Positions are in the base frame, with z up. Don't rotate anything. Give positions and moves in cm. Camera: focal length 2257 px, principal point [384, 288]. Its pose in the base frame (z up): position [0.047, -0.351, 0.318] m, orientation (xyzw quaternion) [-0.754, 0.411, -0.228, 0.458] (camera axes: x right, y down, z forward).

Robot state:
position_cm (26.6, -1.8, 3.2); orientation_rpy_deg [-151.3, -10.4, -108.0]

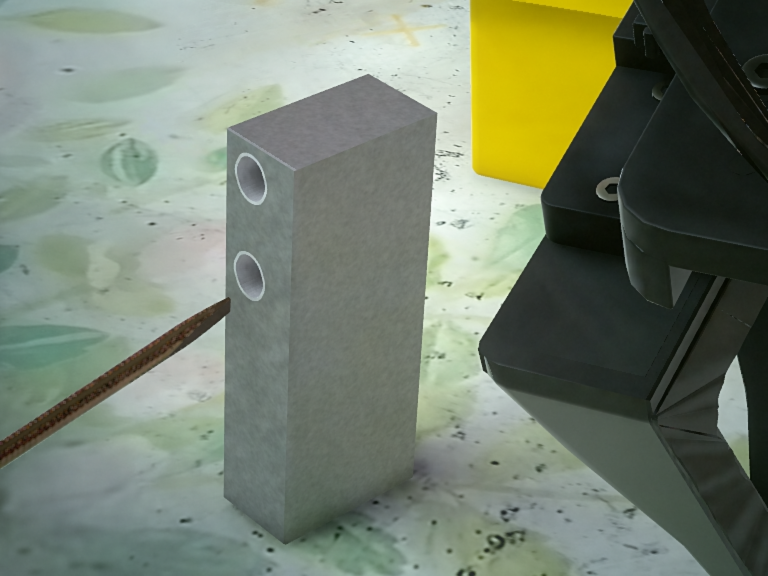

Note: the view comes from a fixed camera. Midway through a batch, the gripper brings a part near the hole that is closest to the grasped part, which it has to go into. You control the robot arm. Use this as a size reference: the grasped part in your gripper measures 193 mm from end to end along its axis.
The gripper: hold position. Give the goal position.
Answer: (26.6, -1.8, 3.2)

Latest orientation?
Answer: [-151.3, -10.4, -108.0]

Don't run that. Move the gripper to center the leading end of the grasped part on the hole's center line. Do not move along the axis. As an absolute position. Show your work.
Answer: Now at (26.6, -1.8, 3.2)
Move by (-0.1, -0.4, 0.7)
x: 26.6 - 0.1 = 26.5
y: -1.8 - 0.4 = -2.2
z: 3.2 + 0.7 = 3.9
Answer: (26.5, -2.2, 3.9)
